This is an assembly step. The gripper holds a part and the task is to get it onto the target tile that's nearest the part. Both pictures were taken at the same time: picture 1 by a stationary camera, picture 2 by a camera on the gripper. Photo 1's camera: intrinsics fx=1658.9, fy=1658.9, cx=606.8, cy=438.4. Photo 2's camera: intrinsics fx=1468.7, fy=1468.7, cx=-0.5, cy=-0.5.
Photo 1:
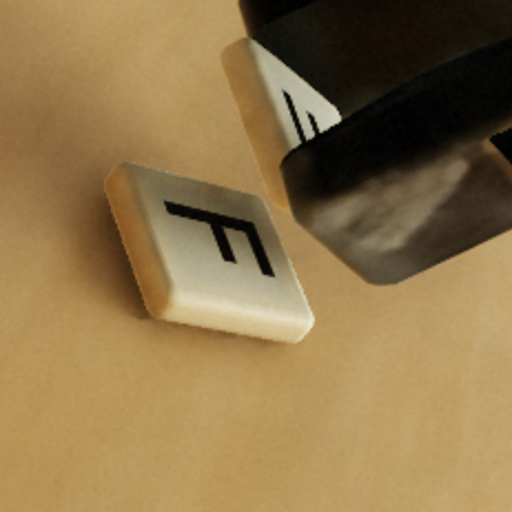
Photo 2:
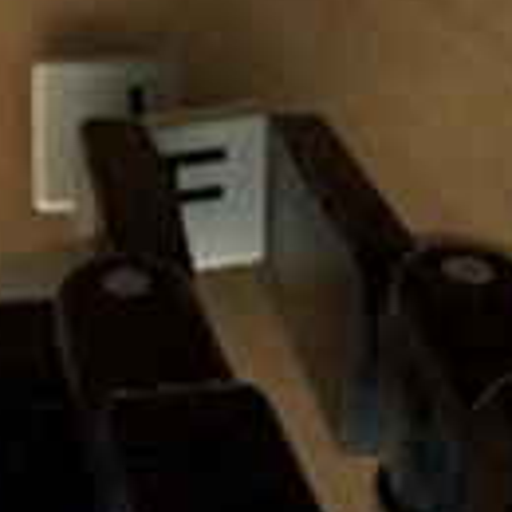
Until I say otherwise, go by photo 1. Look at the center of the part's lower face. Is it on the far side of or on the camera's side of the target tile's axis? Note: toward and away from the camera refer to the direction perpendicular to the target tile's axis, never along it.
far side

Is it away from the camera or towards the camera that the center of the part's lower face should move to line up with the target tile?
towards

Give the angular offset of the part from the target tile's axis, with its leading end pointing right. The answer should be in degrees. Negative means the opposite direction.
-20

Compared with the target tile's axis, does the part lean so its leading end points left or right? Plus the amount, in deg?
20° left

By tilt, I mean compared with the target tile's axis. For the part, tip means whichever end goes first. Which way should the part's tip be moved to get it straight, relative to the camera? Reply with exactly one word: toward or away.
away

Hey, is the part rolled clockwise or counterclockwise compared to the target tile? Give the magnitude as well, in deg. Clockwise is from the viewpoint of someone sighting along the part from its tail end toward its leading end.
9° counterclockwise

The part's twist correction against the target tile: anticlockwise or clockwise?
The twist correction is clockwise.

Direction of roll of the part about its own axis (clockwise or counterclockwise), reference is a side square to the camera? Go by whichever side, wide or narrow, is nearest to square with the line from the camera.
clockwise
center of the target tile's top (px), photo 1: [220, 240]
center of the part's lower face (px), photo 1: [286, 154]
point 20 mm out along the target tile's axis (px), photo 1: [331, 105]
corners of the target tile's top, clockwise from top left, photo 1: [115, 152], [267, 193], [322, 325], [167, 294]
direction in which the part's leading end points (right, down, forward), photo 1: [-0.88, 0.42, 0.24]
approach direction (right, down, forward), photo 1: [-0.65, 0.60, 0.48]
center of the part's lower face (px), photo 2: [192, 183]
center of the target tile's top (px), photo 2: [112, 131]
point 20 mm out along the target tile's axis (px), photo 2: [161, 124]
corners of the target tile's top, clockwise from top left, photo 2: [35, 54], [184, 55], [188, 208], [38, 211]
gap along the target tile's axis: 7.1 mm
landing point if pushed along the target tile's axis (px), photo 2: [173, 184]
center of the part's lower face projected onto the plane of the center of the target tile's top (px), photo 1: [249, 199]

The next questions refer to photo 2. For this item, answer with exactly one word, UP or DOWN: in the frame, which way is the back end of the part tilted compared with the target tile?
DOWN
